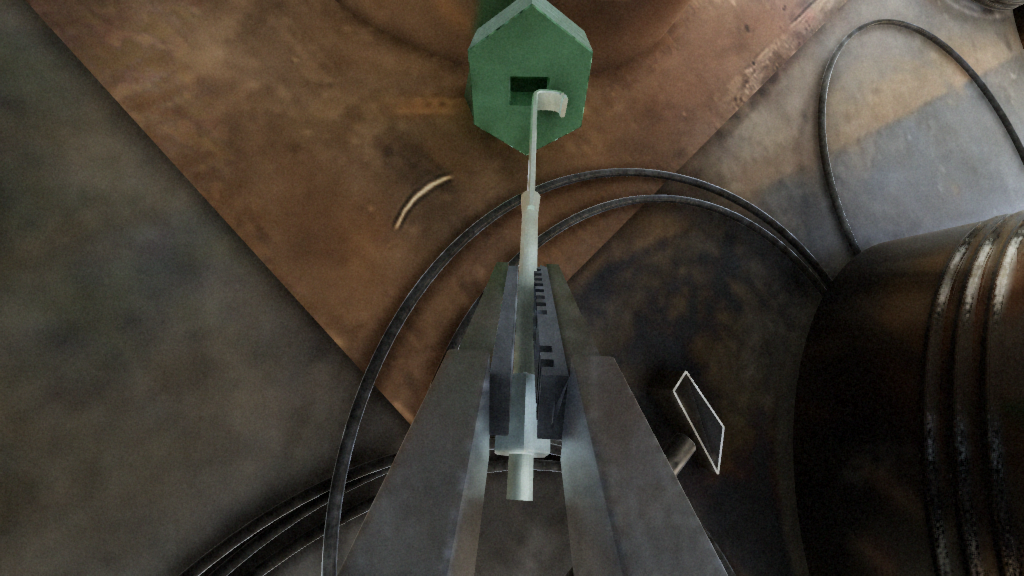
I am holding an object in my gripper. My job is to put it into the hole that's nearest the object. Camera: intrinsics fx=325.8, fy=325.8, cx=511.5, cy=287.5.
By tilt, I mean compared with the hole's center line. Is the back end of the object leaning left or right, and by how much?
Left, 2°
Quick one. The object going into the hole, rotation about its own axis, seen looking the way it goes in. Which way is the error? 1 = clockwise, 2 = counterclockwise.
1
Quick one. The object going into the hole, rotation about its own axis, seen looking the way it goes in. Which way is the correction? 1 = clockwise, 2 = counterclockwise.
2
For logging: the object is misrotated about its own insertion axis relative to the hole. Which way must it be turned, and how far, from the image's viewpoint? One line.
counterclockwise 3 degrees
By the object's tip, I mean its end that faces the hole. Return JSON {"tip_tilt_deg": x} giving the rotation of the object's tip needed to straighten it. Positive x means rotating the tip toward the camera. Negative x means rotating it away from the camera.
{"tip_tilt_deg": -9}
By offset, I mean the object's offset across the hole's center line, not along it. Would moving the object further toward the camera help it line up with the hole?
No
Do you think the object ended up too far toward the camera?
Yes
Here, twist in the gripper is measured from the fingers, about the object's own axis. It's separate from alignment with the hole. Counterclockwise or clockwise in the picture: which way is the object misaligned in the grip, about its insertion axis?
clockwise
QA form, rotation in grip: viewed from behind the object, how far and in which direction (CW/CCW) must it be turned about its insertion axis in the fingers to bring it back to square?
3° CCW
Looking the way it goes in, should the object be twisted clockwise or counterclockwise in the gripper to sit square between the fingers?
It should be twisted counterclockwise in the gripper.
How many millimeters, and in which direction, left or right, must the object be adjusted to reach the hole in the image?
9.2 mm, left
